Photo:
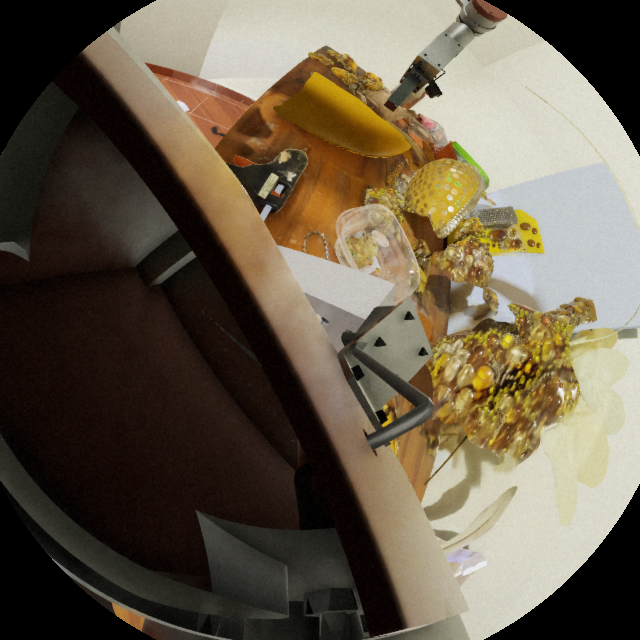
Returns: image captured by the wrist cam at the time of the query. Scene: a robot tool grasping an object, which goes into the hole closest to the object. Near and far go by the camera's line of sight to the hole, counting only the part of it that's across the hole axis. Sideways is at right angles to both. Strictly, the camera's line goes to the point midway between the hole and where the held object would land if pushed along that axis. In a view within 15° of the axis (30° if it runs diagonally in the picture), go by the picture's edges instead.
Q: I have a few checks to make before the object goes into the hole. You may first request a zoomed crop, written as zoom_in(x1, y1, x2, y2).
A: zoom_in(280, 270, 380, 370)
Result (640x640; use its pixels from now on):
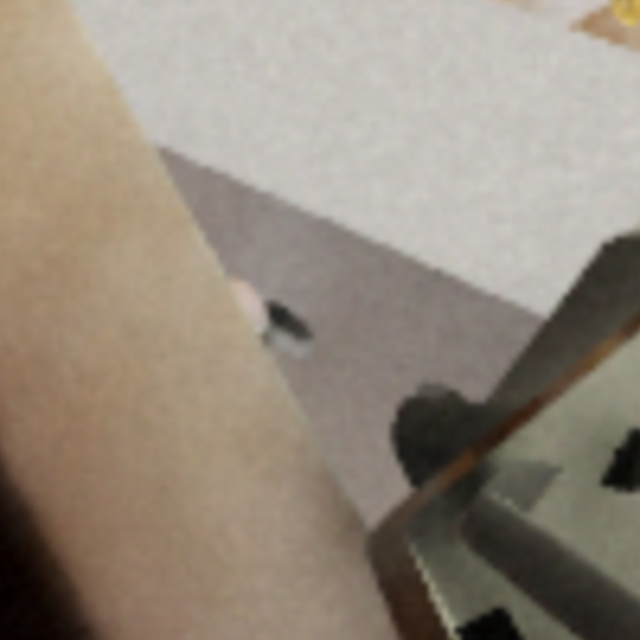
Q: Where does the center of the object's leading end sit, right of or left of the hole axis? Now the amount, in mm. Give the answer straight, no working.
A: 5.5 mm left
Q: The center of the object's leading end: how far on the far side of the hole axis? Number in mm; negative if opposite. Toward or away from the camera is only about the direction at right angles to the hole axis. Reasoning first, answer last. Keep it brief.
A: Leading end at (248, 302), hole at (285, 330)
Gap along the axis ≈ 1.3 mm
Pushed straight in, it lands at (255, 295)
Its miss has a component of 4.9 px towards the camera
Scale that way ≈ 3.84 px/mm
Offset = 4.9 / 3.84 = 1.3 mm
So: -1.3
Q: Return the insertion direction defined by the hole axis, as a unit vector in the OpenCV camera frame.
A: [0.61, -0.66, 0.44]
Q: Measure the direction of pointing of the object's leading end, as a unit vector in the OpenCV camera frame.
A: [0.71, -0.53, 0.46]
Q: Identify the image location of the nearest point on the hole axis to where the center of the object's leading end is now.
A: (279, 337)
